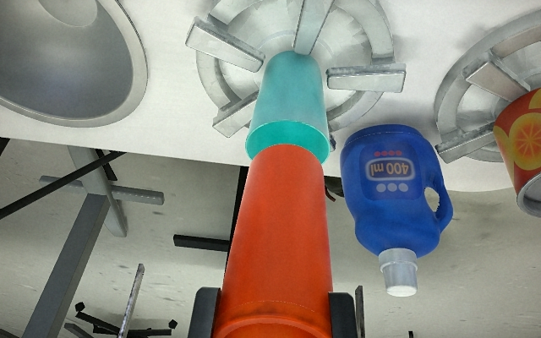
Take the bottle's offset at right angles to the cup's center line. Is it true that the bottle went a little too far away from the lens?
No
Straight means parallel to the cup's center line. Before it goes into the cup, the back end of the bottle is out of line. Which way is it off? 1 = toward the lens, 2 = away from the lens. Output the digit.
1
